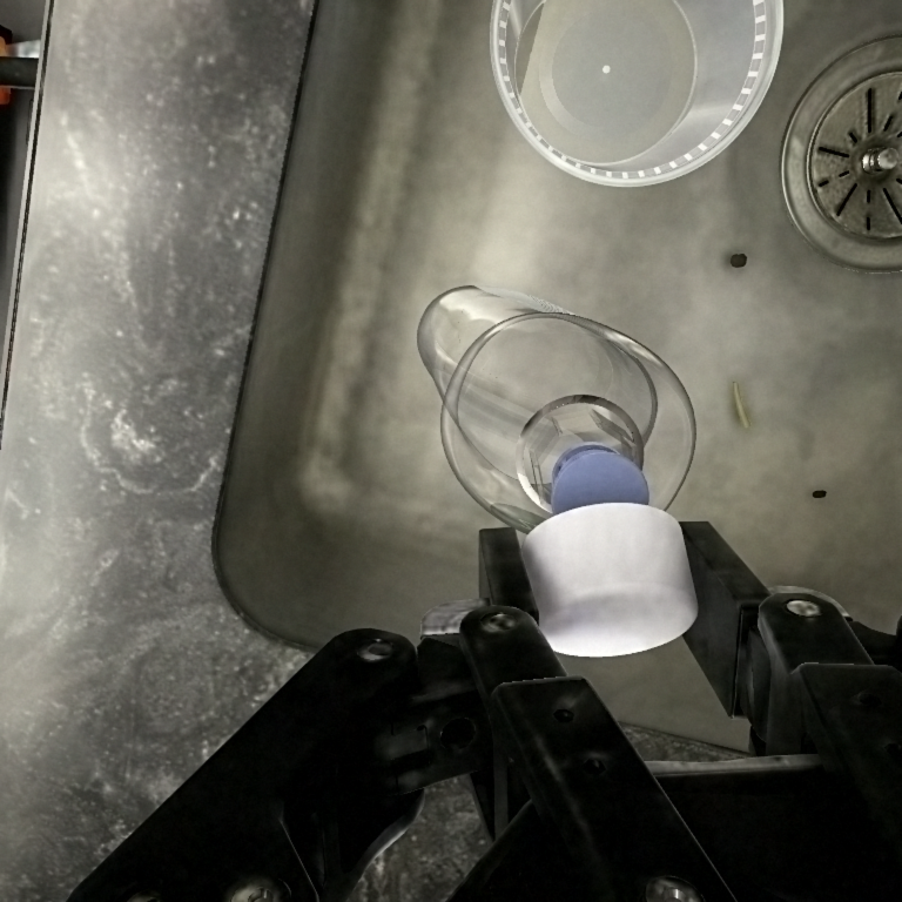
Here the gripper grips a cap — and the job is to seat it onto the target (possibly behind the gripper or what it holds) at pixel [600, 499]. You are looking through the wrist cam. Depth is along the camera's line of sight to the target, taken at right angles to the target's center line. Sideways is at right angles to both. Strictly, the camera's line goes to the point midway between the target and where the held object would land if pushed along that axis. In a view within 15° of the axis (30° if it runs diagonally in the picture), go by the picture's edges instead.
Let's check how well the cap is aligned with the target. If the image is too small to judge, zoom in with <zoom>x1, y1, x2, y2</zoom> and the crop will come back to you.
<zoom>490, 390, 780, 680</zoom>
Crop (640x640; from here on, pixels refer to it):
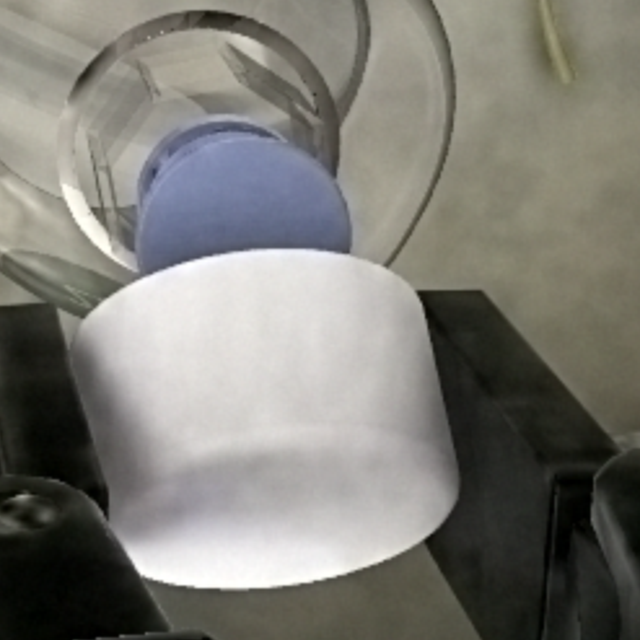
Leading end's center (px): [243, 340]
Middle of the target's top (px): [244, 242]
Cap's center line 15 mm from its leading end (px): [270, 494]
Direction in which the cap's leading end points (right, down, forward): [-0.05, -0.81, 0.58]
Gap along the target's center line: 10.4 mm
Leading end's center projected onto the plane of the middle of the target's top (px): [227, 301]
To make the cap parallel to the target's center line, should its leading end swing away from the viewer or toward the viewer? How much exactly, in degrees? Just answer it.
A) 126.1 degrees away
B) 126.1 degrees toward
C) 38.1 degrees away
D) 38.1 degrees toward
C
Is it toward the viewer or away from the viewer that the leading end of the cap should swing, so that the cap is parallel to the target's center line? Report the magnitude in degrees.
Away, 38.1 degrees
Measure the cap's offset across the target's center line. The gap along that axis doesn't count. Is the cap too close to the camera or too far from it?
Too far
